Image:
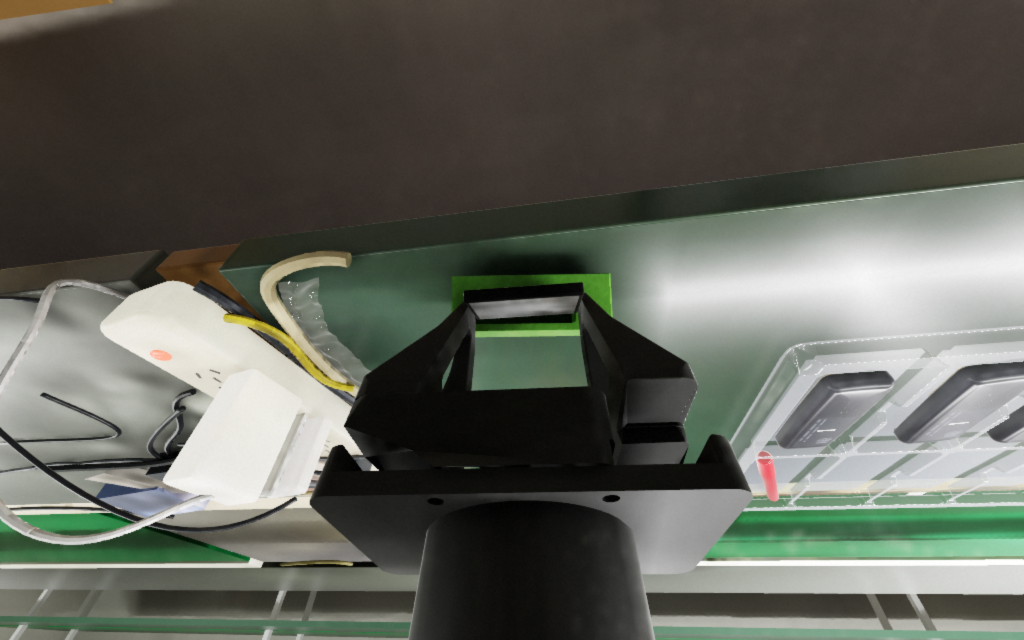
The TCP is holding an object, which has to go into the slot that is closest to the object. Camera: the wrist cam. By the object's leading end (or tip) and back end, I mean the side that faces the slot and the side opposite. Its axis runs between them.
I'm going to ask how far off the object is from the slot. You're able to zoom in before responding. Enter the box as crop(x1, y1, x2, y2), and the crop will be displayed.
crop(450, 190, 660, 400)
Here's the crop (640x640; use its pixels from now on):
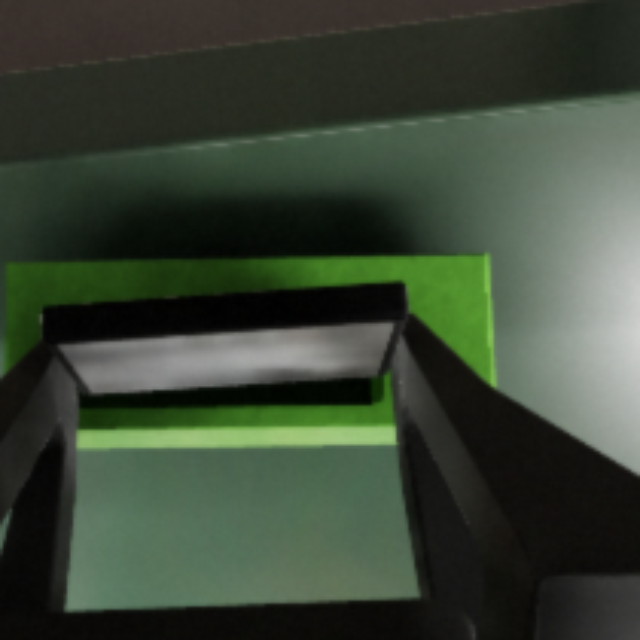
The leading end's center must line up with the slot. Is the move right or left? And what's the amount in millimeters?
1.7 mm left
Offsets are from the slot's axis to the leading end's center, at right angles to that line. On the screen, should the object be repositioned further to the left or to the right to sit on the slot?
It should be repositioned further to the left.
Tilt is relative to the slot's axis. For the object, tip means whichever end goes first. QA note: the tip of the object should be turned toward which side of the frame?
Left
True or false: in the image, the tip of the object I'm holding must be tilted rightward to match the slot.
False
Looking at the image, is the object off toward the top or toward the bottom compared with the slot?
It's off toward the top of the image.
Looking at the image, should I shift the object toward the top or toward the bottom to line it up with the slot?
Shift it toward the bottom of the image.
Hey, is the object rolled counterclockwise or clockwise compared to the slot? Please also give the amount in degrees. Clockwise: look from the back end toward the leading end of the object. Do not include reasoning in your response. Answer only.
2° counterclockwise
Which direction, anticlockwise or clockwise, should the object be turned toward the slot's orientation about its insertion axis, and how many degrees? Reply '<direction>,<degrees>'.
clockwise,2
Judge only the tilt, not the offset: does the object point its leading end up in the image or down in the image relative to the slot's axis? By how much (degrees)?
4° down
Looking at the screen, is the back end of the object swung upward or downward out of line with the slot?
upward
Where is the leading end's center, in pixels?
(233, 370)
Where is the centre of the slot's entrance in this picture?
(223, 381)
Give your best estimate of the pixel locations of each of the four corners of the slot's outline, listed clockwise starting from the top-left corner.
(63, 358), (382, 353), (384, 404), (63, 409)
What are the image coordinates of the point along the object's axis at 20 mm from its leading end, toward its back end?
(227, 337)
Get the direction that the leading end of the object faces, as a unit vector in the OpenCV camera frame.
[0.08, 0.22, 0.97]
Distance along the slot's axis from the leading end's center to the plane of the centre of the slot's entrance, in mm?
Can't tell exactly when looking along the axis: about 0 to 9 mm. A look from the side would settle it.
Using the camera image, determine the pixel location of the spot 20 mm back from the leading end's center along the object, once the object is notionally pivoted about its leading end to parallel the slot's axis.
(234, 345)
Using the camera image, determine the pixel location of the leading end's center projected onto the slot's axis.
(223, 378)
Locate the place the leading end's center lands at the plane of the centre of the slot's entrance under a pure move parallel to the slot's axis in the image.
(232, 373)
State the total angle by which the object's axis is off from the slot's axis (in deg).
5
